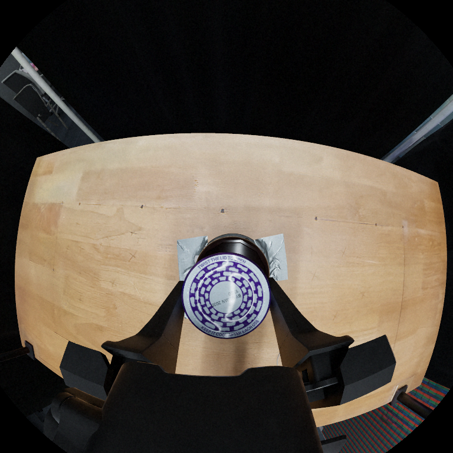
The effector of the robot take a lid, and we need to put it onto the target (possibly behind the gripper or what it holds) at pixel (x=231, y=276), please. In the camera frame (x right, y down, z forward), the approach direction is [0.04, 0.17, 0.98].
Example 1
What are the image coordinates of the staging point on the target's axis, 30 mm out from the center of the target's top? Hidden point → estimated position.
(230, 280)
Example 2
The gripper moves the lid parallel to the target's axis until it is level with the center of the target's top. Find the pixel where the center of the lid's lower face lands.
(226, 293)
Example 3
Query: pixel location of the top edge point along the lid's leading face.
(226, 252)
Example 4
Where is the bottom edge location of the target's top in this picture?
(231, 312)
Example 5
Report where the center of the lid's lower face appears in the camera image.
(226, 295)
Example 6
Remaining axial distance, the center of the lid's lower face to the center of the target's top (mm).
Hard to tell from nearly end-on: roughly 3 to 19 mm. A look from the side would settle it.
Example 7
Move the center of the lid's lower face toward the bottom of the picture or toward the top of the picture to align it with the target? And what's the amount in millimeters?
up, 14 mm
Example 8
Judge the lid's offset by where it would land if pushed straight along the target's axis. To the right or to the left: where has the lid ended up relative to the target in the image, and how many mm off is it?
To the left, 4 mm
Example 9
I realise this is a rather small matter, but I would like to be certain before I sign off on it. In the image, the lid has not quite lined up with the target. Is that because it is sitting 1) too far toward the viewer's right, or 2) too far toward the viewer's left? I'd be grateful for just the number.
2
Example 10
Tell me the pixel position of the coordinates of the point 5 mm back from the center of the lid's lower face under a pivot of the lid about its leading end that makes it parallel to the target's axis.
(226, 296)
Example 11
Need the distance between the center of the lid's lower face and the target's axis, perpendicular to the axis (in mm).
15 mm
